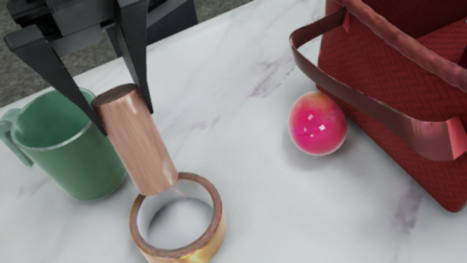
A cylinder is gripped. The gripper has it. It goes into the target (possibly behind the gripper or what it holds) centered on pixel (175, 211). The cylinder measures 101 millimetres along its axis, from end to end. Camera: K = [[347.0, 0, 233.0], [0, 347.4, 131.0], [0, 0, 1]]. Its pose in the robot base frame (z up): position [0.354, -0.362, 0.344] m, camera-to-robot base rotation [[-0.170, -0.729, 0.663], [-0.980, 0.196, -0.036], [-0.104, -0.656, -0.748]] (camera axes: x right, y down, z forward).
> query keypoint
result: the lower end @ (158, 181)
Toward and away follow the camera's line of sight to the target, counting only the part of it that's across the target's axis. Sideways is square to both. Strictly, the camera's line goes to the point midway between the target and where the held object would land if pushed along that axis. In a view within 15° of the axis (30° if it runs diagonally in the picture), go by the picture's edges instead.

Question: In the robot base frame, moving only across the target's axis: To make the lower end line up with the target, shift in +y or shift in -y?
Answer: -y
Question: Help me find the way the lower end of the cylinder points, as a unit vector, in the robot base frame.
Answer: [-0.35, -0.13, -0.93]
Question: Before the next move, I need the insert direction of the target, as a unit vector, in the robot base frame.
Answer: [0.00, 0.00, -1.00]
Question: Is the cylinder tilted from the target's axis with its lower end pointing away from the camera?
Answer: No
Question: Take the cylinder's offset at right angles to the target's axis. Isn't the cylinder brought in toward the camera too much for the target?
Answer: No
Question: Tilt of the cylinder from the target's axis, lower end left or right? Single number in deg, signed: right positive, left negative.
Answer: 0.7
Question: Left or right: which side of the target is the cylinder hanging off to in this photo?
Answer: left
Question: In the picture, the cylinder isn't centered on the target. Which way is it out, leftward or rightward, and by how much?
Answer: Leftward, 2.2 mm
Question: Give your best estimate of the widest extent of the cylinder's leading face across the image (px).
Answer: 44
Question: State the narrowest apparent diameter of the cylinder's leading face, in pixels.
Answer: 22
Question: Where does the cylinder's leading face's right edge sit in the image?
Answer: (177, 172)
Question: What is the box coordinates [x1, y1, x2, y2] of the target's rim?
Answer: [136, 179, 213, 249]
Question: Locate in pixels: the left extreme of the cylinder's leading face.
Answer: (138, 191)
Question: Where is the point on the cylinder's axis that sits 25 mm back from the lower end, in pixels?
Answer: (148, 162)
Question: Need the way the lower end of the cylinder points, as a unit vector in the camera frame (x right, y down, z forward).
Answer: [0.28, 0.84, 0.46]
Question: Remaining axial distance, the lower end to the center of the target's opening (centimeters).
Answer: 1.56 cm
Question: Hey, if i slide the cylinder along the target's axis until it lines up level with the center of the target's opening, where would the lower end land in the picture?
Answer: (162, 189)
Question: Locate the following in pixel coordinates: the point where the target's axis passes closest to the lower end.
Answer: (171, 203)
